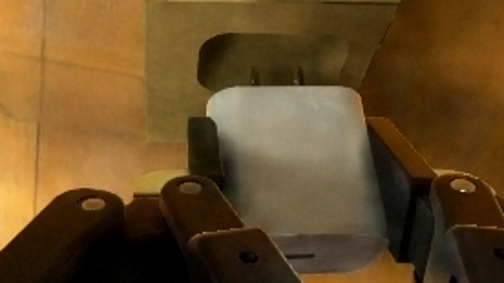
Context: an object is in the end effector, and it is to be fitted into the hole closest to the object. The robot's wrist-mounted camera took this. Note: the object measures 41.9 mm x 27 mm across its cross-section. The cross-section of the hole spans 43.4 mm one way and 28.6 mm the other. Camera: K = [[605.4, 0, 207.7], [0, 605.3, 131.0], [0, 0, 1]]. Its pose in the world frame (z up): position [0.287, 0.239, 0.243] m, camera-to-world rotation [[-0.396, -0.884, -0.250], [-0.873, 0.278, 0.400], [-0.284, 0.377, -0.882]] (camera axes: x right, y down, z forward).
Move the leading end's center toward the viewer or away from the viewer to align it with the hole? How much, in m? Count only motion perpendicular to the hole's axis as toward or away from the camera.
away, 0.0004 m

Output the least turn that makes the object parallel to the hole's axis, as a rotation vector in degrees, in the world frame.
[-1, -2, 0]

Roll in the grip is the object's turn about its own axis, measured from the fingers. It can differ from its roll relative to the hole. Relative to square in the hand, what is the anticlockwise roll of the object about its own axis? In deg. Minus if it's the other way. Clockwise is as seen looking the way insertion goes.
+1

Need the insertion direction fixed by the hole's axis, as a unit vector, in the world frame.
[0.65, 0.00, -0.76]

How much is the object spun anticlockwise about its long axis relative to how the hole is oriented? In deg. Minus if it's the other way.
+2

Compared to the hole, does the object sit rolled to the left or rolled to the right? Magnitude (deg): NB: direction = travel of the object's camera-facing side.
left, 2°

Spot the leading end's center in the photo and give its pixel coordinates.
(275, 69)

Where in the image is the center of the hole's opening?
(271, 65)

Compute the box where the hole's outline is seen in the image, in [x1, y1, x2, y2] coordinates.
[197, 33, 348, 92]

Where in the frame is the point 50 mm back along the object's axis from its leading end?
(294, 227)

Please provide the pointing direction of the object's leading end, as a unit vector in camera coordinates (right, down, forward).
[-0.04, -0.84, 0.54]

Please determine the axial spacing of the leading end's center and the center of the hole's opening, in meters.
0.0020 m

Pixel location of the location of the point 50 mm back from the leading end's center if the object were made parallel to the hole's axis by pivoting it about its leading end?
(294, 229)

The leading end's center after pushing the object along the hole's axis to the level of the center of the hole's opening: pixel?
(274, 63)

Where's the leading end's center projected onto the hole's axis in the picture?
(271, 70)
